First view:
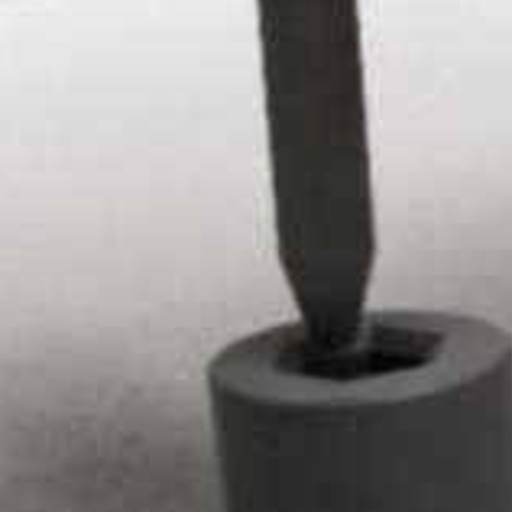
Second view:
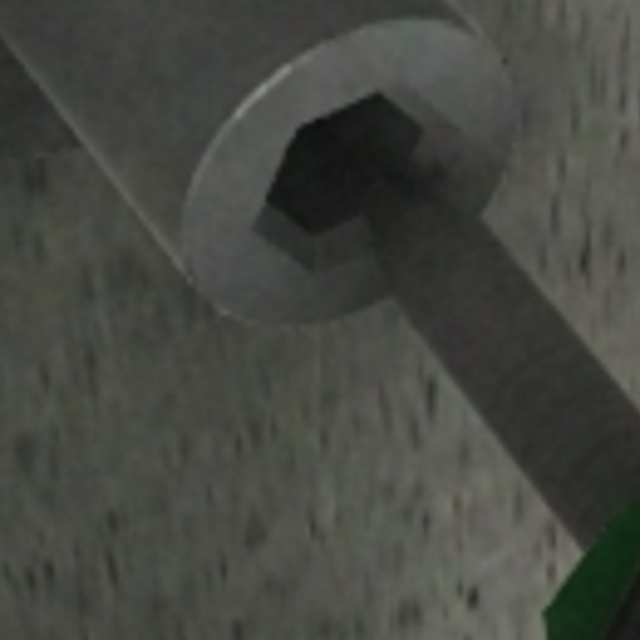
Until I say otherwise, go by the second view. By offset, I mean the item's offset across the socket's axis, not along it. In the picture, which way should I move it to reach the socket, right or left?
left
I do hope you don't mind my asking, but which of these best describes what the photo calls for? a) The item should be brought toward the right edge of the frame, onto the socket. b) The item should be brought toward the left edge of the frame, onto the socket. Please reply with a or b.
b
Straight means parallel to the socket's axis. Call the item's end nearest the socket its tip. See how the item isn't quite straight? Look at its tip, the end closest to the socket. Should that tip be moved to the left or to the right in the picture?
Left
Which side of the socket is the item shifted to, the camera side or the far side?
The far side, 1.7 mm.
